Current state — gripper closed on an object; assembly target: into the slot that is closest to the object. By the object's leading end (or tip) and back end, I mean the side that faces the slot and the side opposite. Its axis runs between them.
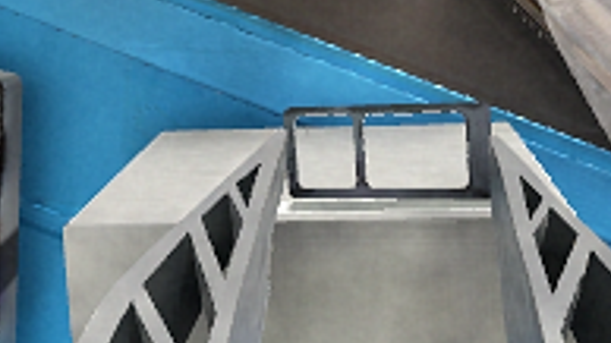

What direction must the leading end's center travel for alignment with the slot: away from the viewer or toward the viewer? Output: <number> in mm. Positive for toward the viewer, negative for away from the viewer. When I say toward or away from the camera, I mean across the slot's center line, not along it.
-18
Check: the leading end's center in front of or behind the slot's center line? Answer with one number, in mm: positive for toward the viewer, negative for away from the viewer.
18
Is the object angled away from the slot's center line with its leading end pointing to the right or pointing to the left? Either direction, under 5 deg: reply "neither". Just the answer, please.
neither
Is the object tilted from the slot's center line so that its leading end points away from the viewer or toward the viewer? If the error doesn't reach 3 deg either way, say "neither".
Toward
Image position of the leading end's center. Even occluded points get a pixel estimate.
(390, 201)
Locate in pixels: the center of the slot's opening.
(392, 204)
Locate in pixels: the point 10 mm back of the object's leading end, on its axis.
(388, 134)
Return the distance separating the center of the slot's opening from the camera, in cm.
16.7 cm
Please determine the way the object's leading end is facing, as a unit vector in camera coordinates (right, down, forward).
[0.02, 0.99, -0.10]
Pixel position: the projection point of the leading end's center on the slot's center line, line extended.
(391, 172)
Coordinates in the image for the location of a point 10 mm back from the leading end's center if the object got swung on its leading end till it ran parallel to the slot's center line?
(388, 135)
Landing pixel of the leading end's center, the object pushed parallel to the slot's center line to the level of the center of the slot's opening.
(391, 238)
